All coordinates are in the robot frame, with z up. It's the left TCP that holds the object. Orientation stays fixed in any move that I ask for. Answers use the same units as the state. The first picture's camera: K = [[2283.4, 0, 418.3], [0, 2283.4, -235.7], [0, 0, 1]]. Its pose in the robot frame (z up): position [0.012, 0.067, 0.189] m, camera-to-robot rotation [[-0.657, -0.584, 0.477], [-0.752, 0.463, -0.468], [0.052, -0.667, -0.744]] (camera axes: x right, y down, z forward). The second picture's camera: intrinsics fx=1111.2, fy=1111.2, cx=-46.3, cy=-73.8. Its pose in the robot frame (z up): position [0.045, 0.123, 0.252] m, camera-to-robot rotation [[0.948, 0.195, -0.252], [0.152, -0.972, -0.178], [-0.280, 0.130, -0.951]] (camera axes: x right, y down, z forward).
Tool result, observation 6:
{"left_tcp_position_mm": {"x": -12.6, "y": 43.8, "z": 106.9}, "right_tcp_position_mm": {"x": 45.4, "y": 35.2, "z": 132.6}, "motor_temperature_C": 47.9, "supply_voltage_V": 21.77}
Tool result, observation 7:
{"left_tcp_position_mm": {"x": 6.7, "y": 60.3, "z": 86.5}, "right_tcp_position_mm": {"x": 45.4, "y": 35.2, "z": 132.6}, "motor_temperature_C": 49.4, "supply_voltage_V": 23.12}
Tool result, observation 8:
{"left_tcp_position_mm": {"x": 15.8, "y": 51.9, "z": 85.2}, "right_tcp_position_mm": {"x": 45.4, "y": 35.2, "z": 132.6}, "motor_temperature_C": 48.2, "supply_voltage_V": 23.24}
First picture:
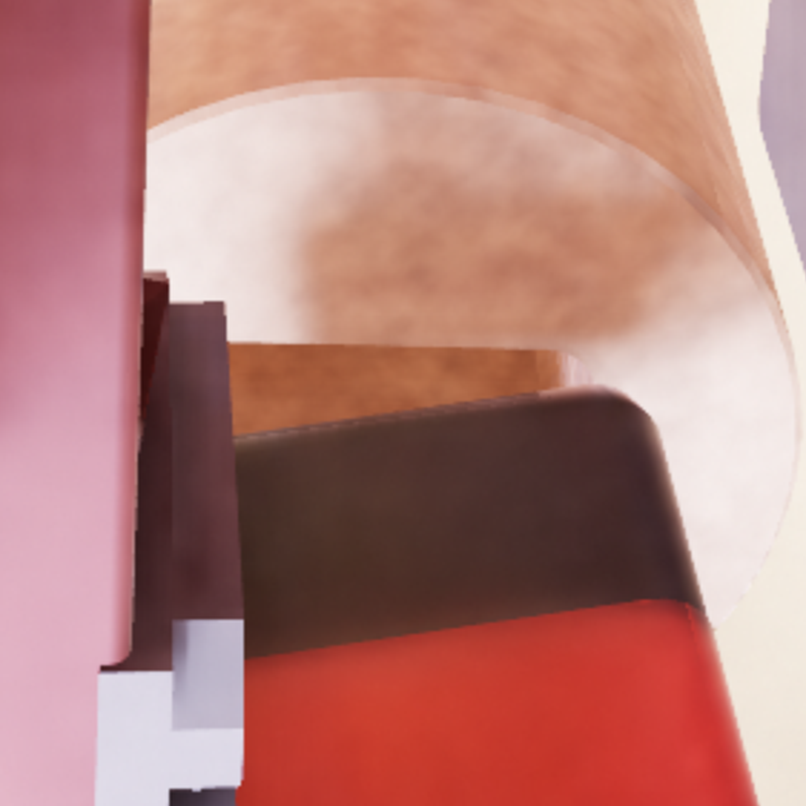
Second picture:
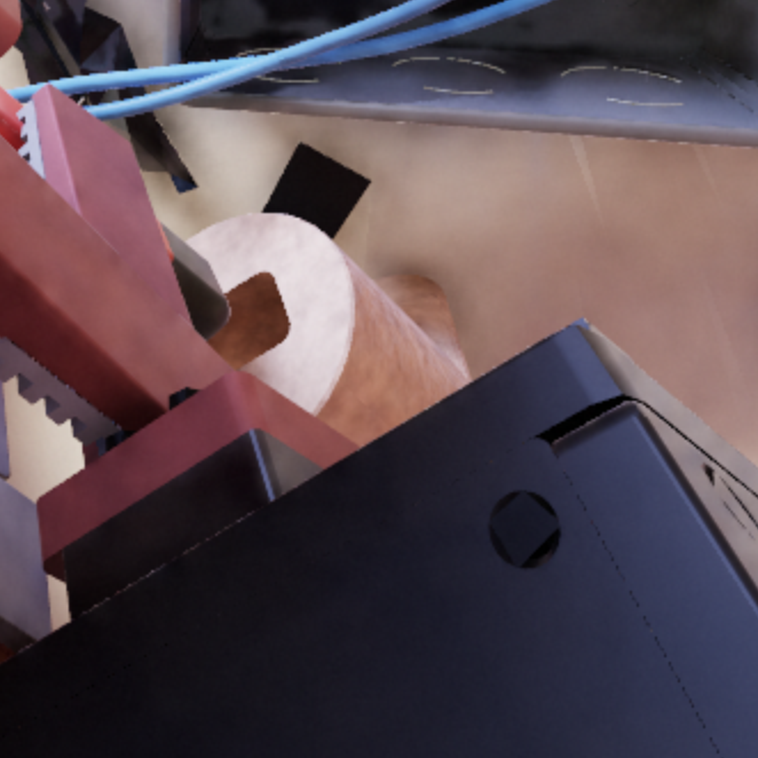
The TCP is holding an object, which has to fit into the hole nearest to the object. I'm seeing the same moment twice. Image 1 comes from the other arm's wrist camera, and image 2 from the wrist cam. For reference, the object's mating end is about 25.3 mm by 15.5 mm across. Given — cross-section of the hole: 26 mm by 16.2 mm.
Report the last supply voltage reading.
23.24 V
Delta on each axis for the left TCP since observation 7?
{"x": 9.1, "y": -8.4, "z": -1.3}
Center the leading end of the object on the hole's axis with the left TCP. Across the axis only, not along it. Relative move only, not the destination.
{"x": -1.8, "y": 4.0, "z": -8.4}
